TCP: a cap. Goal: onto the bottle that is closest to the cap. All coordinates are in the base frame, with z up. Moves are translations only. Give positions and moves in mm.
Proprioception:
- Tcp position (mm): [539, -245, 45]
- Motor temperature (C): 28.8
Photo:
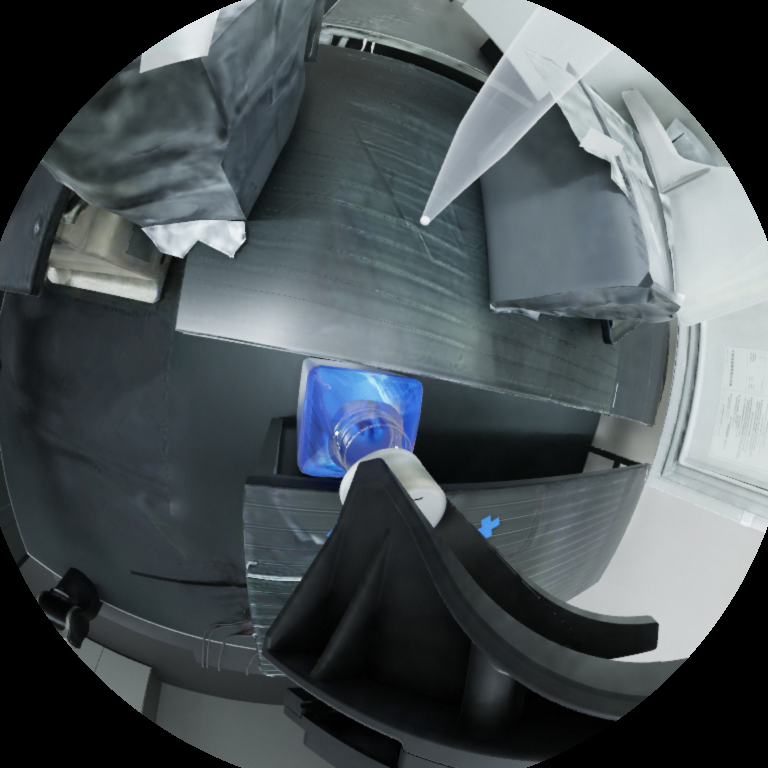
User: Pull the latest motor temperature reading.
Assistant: 28.8 C
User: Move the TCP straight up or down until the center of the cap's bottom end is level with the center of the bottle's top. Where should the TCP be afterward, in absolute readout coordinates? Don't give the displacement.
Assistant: [539, -245, 40]
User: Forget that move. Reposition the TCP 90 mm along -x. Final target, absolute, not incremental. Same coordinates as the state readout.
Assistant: [449, -245, 45]
